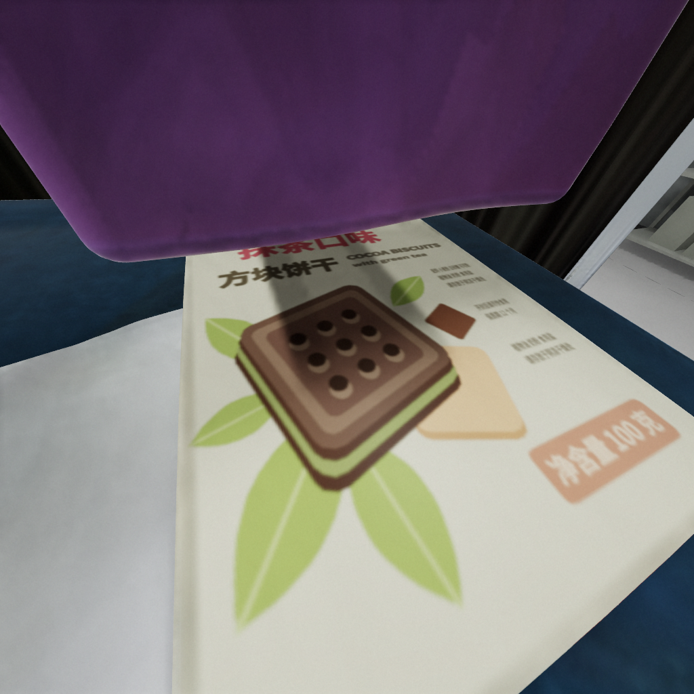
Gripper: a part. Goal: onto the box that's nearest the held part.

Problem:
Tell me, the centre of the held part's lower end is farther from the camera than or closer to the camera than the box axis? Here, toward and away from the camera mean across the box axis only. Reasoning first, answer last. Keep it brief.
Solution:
Lower end at (320, 164), box at (364, 286)
Gap along the axis ≈ 29.6 mm
Pushed straight on, it lands at (321, 279)
Its miss has a component of 3.7 px farther from the camera
Scale that way ≈ 1.84 px/mm
Offset = 3.7 / 1.84 = 2.0 mm
So: farther

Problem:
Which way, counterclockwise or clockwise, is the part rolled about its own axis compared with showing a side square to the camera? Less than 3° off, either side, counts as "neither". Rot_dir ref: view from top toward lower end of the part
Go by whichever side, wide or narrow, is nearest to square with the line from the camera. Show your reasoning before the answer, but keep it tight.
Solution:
Across its lower end, its midline runs from (143, 171) to (447, 159)
Square to the camera, that would run from (157, 158) to (468, 169)
So it's rolled about 17° counterclockwise
So: counterclockwise

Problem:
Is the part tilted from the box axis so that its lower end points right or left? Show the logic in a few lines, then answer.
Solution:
Lower end at (320, 164)
20 mm back along its center line: (317, 19)
If it were straight, that would be at (320, 20)
The difference has a component of 3.3 px left
At about 6.06 px/mm, that's 3.3 / 6.06 = 0.5 mm
Its top leans asin(0.5 / 20) = 1° that way, so its lower end points right
So: right

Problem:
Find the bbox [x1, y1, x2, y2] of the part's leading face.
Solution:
[92, 133, 580, 277]

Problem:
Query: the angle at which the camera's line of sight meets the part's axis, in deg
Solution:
78°

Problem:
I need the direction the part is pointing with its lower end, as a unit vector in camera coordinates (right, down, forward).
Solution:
[-0.05, 0.68, 0.73]

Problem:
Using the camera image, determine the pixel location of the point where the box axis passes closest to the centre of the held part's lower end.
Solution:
(380, 172)
